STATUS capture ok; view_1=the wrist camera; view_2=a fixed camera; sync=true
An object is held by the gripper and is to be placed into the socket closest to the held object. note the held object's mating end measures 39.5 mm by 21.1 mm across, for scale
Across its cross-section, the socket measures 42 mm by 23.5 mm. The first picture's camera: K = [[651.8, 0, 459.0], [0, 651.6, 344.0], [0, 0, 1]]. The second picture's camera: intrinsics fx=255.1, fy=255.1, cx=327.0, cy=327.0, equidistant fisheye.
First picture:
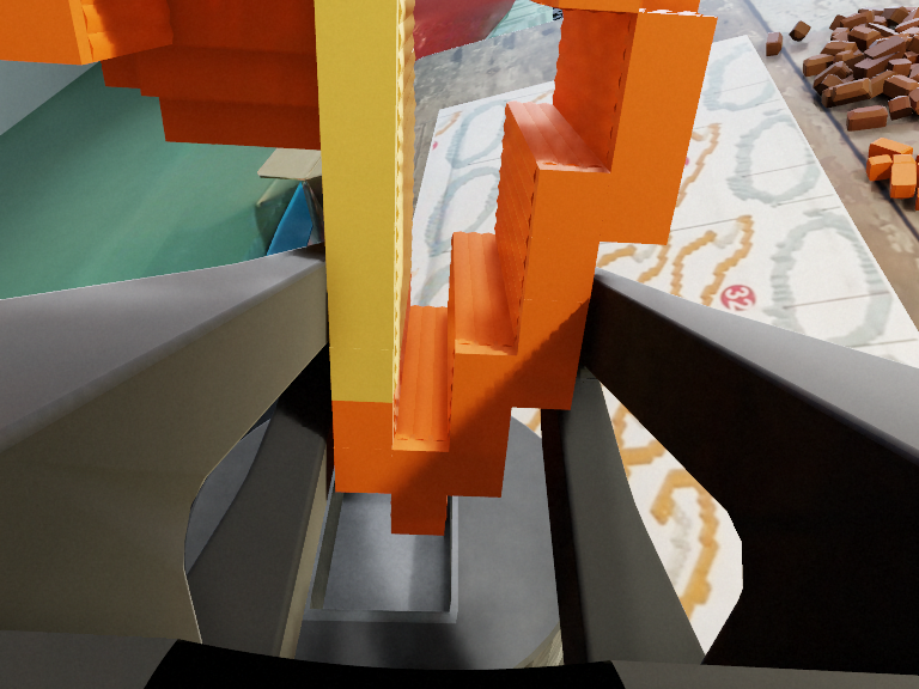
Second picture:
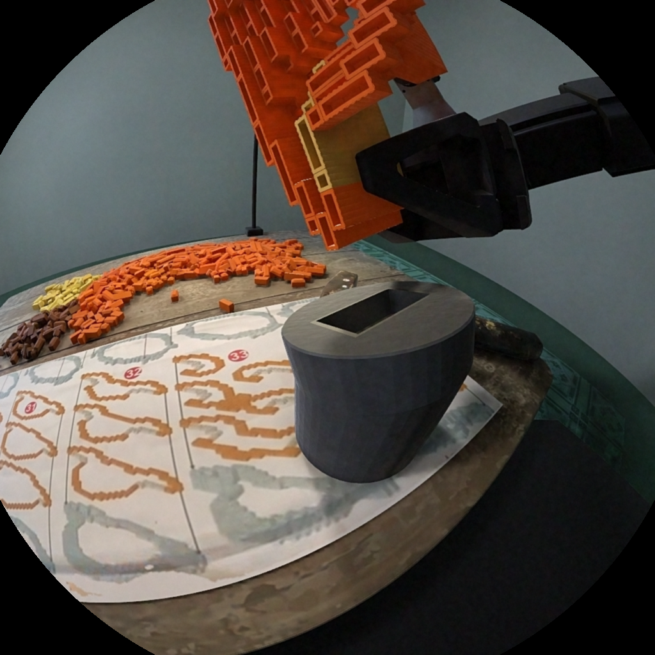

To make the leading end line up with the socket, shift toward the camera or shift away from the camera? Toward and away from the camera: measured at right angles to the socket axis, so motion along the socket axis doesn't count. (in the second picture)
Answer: toward
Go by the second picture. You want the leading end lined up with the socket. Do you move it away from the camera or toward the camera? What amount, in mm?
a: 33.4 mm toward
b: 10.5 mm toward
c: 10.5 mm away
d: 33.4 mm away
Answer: b
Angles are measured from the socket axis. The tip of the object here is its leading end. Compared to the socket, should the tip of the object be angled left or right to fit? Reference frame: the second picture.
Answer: Left.
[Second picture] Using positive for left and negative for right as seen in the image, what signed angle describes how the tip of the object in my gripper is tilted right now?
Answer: -5.8°
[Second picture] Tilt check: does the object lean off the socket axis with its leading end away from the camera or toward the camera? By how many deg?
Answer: away, 4.6 degrees
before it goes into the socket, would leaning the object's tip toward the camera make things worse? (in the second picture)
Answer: no
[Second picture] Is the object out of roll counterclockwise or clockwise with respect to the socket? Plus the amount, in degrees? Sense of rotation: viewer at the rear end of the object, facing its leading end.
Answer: counterclockwise, 0.5 degrees
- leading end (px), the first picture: (422, 442)
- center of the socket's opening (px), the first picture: (390, 509)
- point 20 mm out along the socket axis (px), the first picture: (388, 433)
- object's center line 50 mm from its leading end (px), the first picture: (436, 106)
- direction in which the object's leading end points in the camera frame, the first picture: [-0.06, 0.87, 0.49]
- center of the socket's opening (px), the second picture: (376, 306)
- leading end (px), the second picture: (369, 235)
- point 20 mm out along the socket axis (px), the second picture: (368, 255)
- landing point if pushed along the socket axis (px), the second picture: (379, 298)
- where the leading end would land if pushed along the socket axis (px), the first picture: (421, 548)
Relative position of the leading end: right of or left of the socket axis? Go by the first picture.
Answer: right
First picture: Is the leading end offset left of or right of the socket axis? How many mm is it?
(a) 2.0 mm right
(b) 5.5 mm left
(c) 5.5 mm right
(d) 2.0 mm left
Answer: c
